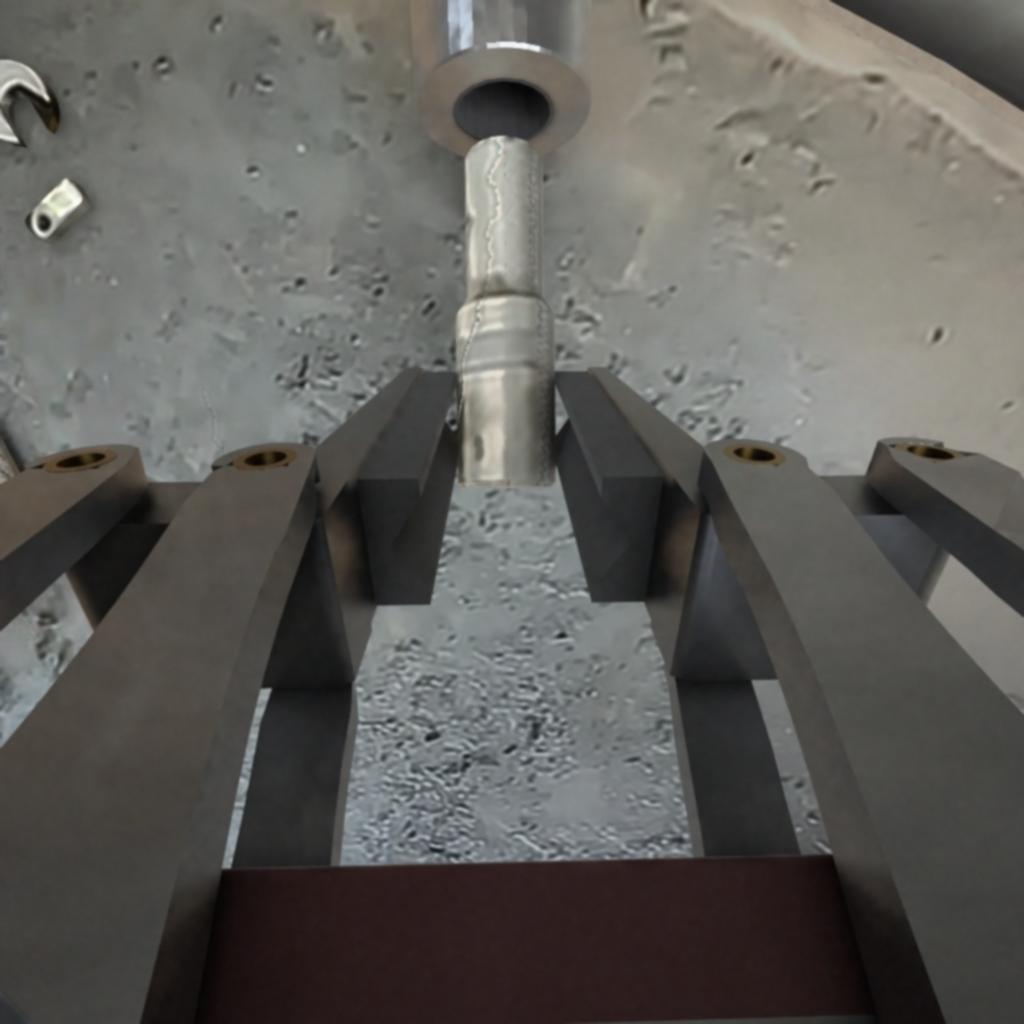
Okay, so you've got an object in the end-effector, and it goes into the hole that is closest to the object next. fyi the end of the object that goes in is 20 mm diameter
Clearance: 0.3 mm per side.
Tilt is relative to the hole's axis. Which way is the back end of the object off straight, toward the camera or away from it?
Toward the camera, by 6°.
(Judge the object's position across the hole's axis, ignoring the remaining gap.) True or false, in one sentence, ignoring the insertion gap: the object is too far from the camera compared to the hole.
True, it is too far from the camera.
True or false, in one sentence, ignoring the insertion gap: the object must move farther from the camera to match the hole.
False, it must not move farther from the camera.
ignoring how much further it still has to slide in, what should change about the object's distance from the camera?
make it closer
